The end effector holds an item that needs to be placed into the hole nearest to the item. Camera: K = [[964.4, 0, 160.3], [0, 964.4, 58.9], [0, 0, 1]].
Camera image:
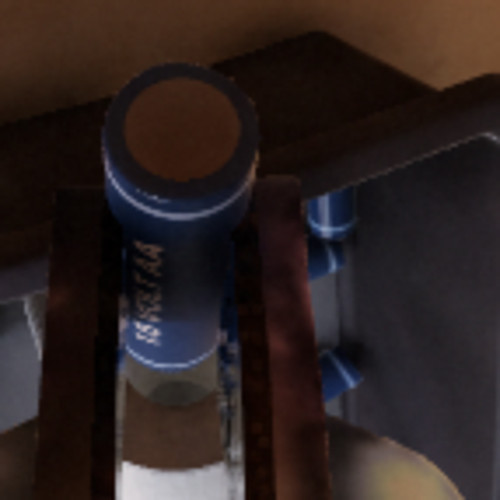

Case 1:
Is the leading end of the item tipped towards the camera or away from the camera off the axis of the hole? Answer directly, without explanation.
away

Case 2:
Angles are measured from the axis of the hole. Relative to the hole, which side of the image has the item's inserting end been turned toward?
Left

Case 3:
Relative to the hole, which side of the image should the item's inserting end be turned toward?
Right

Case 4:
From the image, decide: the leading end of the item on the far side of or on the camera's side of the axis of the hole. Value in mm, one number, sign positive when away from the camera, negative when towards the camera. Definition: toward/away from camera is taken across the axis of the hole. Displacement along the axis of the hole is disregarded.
-2.9

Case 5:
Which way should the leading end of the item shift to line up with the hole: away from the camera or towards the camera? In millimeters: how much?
away, 2.9 mm

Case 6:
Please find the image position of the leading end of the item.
[168, 319]

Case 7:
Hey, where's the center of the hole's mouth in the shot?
[175, 352]

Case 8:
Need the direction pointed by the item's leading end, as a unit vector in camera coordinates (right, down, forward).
[-0.01, 0.59, 0.81]

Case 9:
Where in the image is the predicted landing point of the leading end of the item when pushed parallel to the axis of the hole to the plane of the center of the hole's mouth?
[173, 371]
